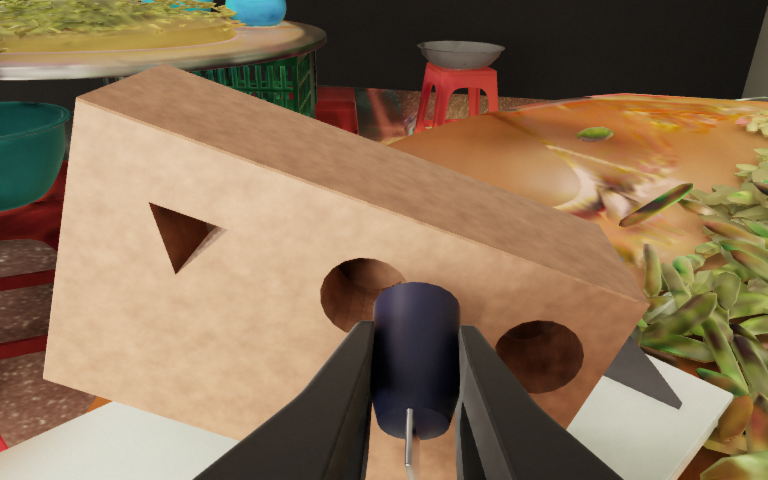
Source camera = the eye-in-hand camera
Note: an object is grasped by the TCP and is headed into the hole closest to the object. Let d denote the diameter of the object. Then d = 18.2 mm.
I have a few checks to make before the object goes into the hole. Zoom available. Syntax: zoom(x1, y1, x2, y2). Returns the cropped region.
zoom(240, 130, 590, 480)
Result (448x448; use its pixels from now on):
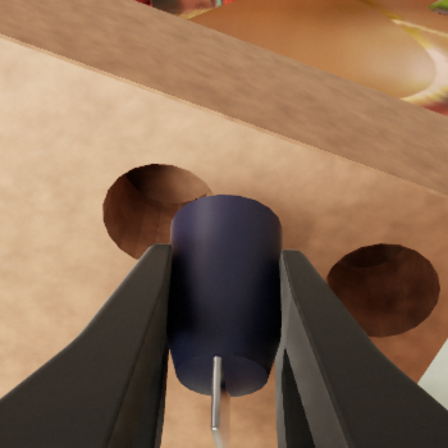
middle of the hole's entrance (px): (161, 216)
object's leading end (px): (226, 230)
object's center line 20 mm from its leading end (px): (223, 339)
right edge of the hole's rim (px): (220, 222)
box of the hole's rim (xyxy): [102, 163, 220, 265]
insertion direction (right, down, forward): [0.07, -0.43, 0.90]
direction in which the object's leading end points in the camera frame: [0.06, -0.72, 0.70]
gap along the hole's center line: 3.8 mm
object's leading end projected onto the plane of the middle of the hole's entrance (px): (226, 218)
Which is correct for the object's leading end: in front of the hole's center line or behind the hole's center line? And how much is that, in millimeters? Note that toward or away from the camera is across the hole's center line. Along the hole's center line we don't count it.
1.1 mm in front
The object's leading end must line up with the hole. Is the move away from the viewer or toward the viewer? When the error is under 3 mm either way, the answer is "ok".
ok
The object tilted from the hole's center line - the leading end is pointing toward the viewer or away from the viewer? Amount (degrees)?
20.0 deg toward
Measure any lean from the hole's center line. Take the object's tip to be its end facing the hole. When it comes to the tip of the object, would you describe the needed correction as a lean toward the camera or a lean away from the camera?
Away
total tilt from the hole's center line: 20.1 deg
